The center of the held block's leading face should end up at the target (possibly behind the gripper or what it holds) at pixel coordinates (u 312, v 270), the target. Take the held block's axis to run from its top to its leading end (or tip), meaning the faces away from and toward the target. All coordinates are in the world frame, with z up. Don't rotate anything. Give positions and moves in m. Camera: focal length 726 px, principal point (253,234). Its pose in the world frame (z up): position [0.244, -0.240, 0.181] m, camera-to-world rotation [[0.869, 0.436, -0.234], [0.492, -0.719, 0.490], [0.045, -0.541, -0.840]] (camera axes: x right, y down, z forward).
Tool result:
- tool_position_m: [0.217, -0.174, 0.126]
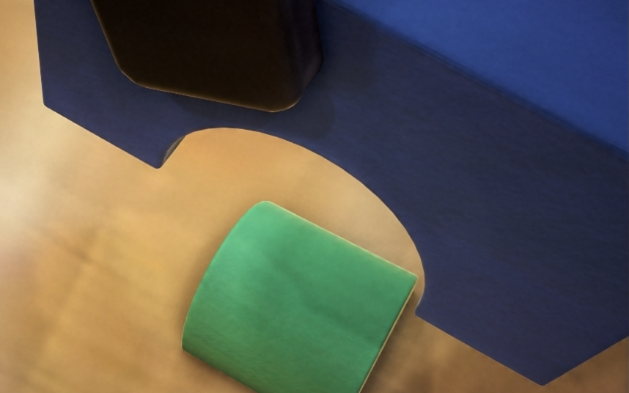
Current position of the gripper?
[0.217, -0.174, 0.126]
